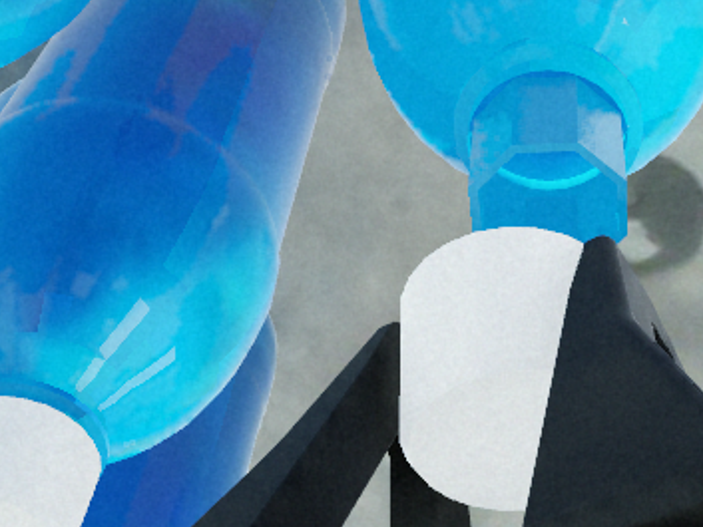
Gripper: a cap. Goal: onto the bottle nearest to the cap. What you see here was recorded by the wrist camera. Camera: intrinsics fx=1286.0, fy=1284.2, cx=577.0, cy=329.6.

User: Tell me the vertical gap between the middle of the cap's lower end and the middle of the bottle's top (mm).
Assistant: 21.5

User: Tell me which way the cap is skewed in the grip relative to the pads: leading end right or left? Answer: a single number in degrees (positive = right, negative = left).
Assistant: 0

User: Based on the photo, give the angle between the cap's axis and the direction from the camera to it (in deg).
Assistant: 46

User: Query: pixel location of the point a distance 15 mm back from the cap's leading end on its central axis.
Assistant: [517, 390]

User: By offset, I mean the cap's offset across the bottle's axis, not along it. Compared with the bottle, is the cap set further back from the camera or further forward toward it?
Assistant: Further back

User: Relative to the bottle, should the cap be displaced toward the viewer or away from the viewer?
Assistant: Toward the viewer

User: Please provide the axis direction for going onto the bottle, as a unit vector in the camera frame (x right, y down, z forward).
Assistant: [-0.02, -0.62, 0.78]

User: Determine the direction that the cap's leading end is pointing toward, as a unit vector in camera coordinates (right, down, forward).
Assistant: [-0.09, -0.72, 0.69]

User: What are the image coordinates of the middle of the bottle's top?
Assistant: [548, 211]

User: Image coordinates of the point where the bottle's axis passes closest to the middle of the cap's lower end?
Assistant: [549, 297]

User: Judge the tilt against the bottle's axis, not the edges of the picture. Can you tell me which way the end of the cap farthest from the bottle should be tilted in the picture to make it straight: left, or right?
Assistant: Left

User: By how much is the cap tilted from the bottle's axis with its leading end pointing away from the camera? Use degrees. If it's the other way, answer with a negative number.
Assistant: -8

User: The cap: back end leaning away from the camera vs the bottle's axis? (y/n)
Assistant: Yes

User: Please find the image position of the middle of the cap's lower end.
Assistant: [511, 309]

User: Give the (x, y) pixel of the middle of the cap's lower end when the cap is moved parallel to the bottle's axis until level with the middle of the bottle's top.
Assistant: [514, 223]
